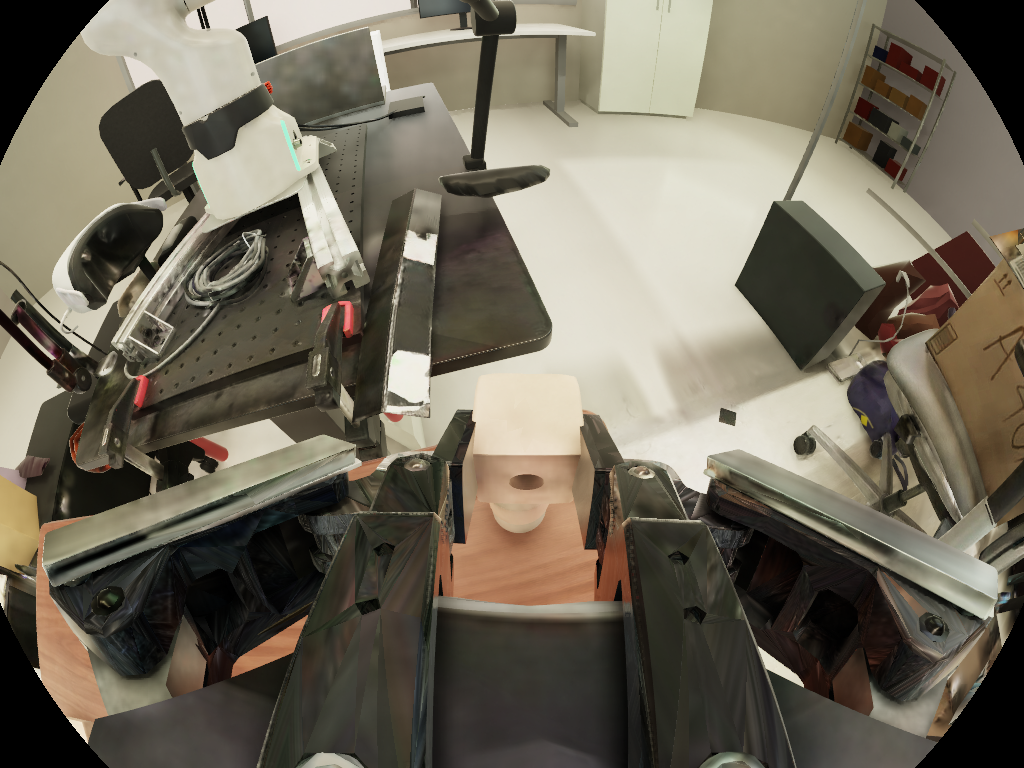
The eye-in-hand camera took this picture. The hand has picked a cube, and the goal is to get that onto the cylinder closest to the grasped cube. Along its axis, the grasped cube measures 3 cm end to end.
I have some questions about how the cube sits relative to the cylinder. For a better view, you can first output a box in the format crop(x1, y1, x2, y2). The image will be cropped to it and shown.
crop(430, 370, 650, 590)
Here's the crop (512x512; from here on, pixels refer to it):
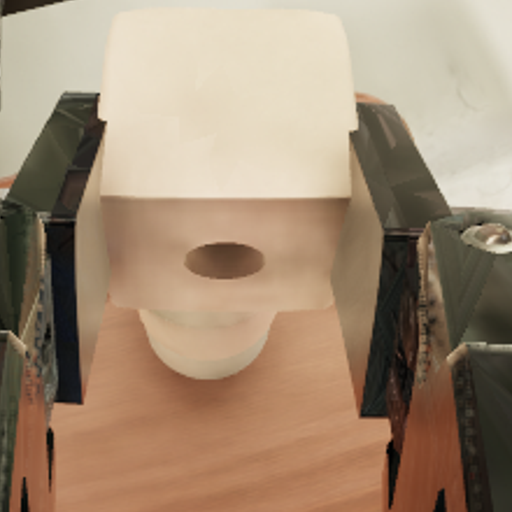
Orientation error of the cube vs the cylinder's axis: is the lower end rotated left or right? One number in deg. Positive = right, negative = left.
-1
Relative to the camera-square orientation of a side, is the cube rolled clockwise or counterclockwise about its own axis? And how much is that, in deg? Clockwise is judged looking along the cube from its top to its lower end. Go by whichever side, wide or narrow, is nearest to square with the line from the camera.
Counterclockwise, 2°
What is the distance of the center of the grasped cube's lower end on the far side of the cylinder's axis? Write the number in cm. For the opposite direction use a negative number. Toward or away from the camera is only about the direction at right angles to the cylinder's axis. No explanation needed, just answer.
-0.51
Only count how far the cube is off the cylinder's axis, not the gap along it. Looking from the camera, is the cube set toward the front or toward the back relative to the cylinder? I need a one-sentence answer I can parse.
It is set toward the front.
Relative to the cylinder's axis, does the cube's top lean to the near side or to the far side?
Far side
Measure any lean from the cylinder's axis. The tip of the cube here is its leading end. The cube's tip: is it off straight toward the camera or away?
Toward, by 9°.
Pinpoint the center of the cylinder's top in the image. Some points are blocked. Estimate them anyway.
(205, 246)
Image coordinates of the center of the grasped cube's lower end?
(222, 223)
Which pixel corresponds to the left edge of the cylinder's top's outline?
(118, 247)
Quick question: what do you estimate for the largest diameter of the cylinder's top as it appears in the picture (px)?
171 px
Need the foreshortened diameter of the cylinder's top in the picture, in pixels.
160 px
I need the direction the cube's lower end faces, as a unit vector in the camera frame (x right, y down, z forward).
[0.01, 0.67, 0.75]
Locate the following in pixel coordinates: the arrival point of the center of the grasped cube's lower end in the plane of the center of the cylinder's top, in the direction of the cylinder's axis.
(222, 274)
